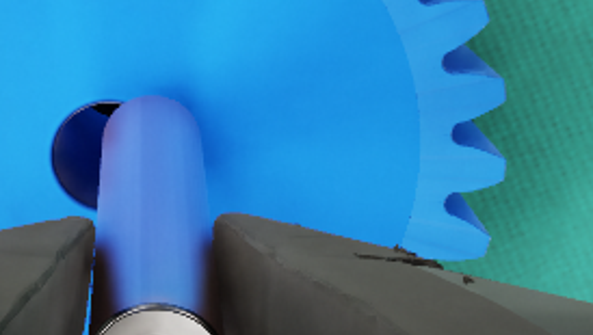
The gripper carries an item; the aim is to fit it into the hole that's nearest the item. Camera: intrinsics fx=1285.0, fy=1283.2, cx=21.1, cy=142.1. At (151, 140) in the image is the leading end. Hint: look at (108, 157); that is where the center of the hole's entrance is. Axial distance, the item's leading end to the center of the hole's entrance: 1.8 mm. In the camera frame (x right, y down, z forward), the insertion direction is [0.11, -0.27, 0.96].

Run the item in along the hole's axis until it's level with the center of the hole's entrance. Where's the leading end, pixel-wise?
(151, 136)
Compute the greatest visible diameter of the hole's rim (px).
110 px
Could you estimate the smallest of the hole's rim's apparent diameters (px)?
105 px
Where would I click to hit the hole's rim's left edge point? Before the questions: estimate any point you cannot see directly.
(53, 152)
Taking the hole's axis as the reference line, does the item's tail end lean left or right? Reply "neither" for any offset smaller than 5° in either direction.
neither
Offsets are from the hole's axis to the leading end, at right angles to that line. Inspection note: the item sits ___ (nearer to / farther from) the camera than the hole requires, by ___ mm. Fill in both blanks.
Nearer to, 3.3 mm
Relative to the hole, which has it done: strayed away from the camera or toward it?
toward
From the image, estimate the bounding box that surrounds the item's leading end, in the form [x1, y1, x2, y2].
[103, 94, 200, 184]
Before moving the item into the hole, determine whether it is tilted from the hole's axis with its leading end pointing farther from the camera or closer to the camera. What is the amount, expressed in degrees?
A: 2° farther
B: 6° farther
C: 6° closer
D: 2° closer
C
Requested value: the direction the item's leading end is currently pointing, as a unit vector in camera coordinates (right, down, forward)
[0.09, -0.37, 0.93]
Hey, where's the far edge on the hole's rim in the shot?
(104, 209)
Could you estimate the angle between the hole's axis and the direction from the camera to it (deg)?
17°
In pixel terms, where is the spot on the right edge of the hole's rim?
(164, 162)
